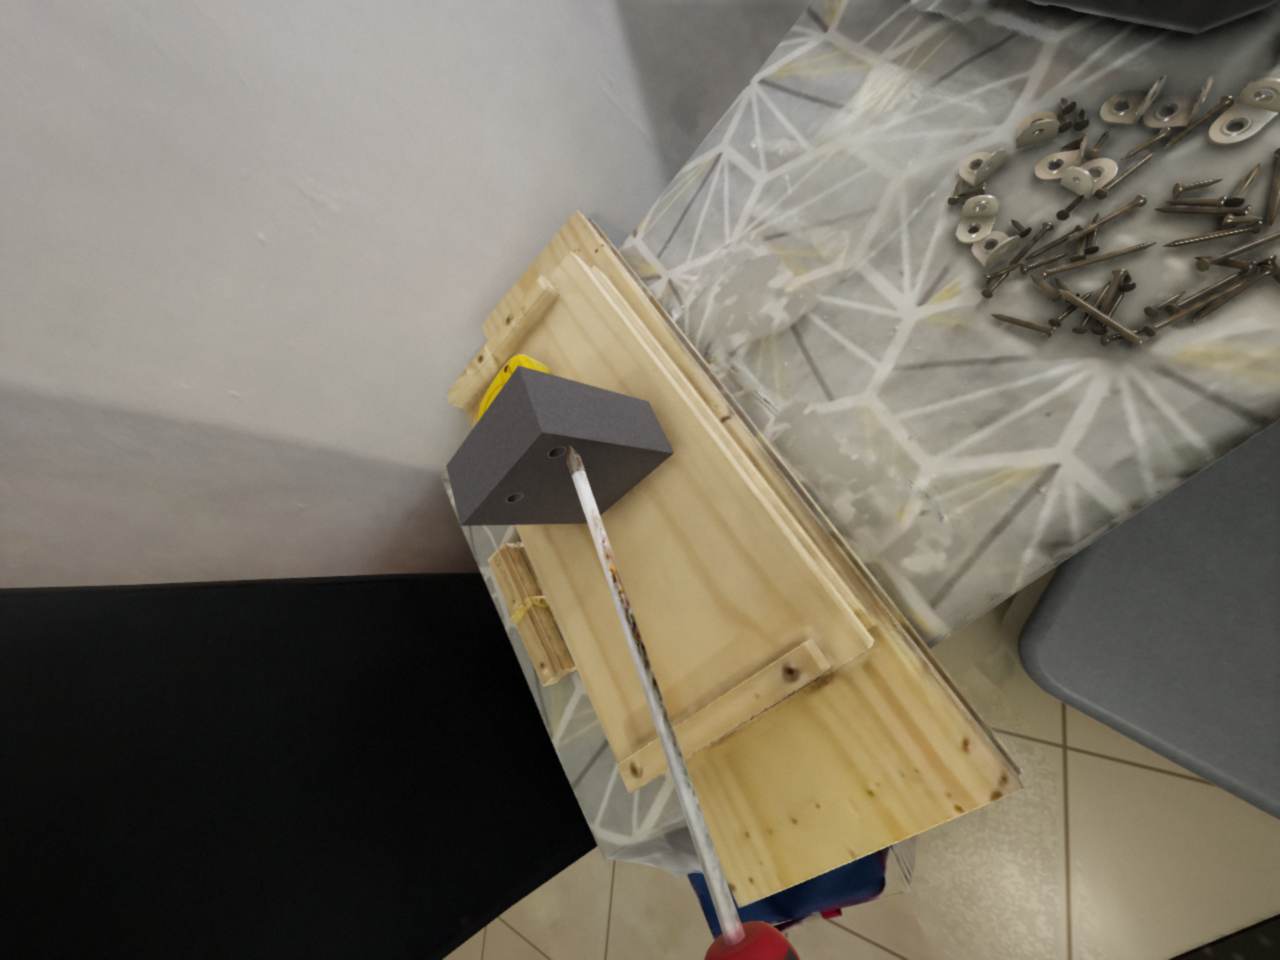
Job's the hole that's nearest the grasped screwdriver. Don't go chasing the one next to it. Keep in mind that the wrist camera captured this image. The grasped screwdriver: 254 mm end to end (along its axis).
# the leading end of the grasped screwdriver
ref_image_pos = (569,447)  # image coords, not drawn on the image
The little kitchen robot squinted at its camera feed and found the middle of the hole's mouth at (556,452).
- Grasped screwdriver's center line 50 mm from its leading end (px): (612,565)
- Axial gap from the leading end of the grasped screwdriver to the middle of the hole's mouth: 5 mm
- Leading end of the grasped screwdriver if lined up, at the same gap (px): (560,461)
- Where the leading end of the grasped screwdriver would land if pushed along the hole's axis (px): (565,437)
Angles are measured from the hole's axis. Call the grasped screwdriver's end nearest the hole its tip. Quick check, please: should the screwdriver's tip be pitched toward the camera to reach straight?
Yes
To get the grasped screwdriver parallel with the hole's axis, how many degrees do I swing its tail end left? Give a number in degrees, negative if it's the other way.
-0.6
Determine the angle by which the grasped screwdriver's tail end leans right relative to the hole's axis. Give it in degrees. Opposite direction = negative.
-0.6
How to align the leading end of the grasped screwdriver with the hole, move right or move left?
Left
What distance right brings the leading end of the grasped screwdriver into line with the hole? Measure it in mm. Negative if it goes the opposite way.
-5
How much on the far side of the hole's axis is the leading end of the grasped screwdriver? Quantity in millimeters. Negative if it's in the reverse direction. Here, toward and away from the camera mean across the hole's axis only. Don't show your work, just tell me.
-8
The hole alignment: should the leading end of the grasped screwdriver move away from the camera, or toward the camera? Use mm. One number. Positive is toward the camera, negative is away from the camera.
-8
